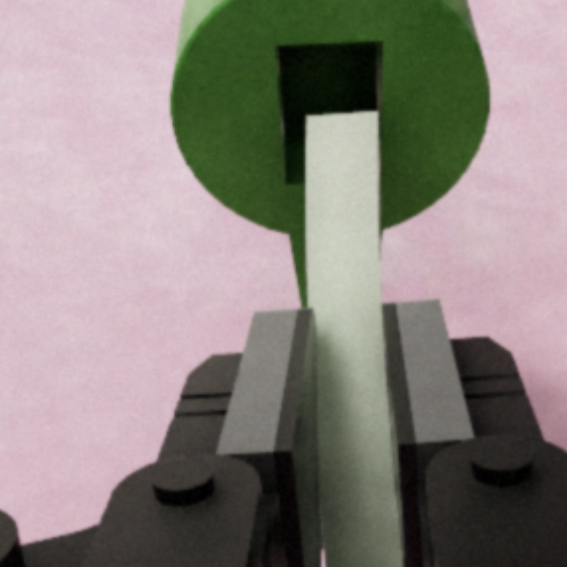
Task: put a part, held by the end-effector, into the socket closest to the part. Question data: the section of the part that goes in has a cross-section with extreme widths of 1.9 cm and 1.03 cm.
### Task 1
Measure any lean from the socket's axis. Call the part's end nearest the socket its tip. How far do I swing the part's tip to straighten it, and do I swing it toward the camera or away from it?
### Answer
15.4°, away from the camera
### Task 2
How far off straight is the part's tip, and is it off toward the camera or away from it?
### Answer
15.4°, toward the camera
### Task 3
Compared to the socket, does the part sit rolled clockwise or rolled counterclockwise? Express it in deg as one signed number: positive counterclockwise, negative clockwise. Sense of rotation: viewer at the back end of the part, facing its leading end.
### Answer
+2.2
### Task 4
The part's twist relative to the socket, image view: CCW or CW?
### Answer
CCW
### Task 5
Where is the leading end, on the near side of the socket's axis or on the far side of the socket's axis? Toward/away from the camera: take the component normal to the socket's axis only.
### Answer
far side
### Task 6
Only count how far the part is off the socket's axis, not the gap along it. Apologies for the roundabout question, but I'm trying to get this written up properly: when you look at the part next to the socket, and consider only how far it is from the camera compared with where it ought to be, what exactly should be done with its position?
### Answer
Move it closer to the camera
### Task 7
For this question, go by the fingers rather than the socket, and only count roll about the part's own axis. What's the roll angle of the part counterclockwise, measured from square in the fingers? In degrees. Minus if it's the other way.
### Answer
-1.0
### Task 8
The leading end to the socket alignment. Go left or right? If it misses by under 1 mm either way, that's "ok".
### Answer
left
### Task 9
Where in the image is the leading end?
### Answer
[345, 158]
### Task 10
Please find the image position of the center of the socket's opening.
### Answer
[331, 116]
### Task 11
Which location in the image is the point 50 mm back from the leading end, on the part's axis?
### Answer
[365, 486]
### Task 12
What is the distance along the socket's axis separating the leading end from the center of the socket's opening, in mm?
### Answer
8.8 mm
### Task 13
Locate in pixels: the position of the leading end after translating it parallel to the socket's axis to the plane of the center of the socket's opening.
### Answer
[342, 125]
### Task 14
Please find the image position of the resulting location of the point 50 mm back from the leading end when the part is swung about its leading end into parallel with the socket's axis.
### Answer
[366, 421]
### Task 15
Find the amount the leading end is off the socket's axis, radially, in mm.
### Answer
2.3 mm
